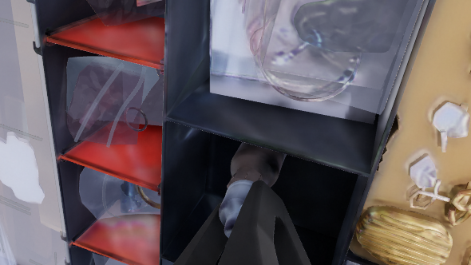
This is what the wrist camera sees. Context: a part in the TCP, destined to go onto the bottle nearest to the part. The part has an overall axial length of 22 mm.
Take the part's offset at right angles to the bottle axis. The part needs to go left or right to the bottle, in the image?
Left
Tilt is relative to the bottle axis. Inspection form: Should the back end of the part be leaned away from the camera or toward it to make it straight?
The back end should be leaned 5° away from the camera.
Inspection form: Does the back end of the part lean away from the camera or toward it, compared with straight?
The back end leans 5° toward the camera.
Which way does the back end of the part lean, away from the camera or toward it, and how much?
Toward the camera, 5 degrees.
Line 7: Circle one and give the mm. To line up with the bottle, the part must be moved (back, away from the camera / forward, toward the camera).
Back, away from the camera, 2 mm
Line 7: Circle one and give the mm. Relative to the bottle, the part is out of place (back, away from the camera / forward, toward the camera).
Forward, toward the camera, 2 mm
